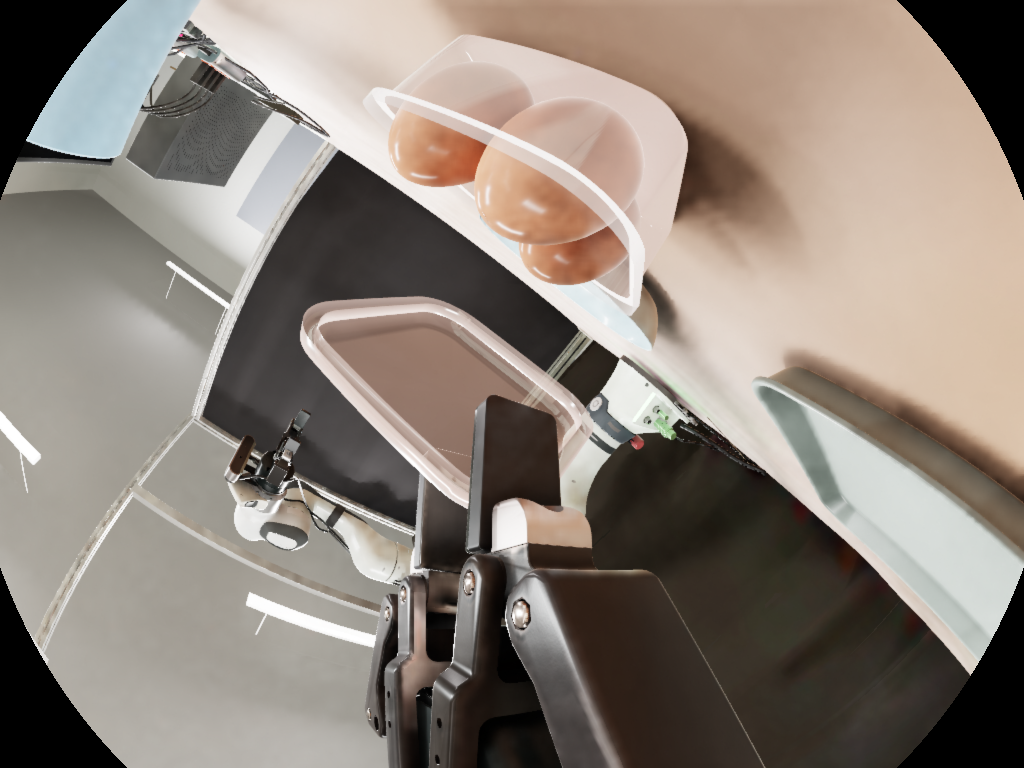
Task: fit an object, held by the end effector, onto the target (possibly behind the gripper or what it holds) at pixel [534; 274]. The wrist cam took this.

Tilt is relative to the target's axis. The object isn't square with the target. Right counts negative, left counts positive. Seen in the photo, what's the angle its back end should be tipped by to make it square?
7°
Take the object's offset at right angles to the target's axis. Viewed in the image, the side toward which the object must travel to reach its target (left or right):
Left
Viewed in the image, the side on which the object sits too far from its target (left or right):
Right
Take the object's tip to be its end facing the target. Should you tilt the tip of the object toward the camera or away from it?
away
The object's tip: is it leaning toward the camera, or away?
toward
